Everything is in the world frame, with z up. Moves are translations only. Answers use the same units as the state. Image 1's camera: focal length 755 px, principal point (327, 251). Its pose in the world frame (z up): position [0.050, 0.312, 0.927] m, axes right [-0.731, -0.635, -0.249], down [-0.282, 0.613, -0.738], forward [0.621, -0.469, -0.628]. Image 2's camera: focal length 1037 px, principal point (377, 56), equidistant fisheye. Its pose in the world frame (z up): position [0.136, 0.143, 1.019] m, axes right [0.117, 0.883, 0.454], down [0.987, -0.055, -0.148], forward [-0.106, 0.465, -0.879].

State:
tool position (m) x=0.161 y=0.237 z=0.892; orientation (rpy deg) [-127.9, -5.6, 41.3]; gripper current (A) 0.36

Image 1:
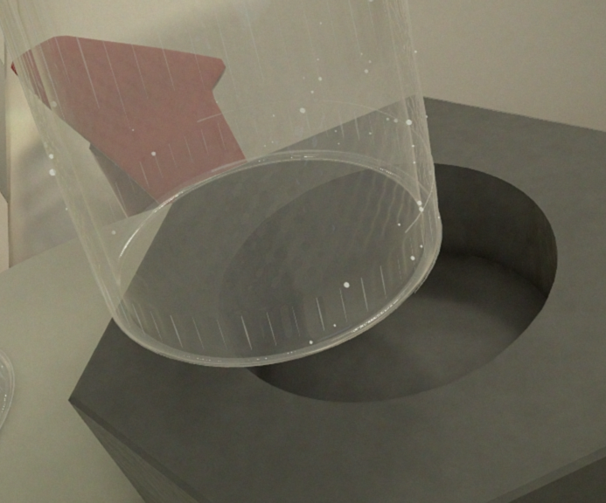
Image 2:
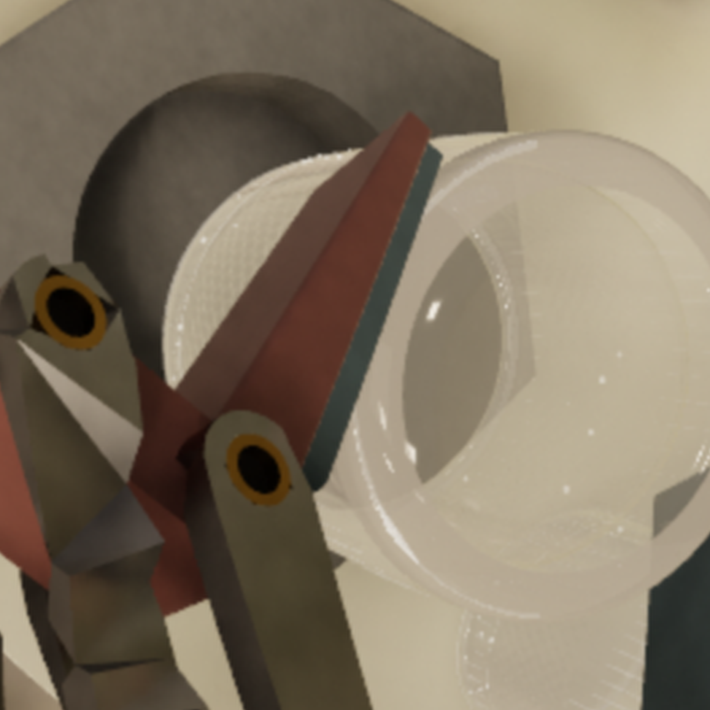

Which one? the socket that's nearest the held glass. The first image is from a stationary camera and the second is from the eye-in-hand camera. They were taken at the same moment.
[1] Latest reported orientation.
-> [-127.9, -5.6, 41.3]

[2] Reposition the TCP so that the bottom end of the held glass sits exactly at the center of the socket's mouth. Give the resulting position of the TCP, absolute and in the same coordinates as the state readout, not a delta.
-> x=0.141 y=0.223 z=0.881
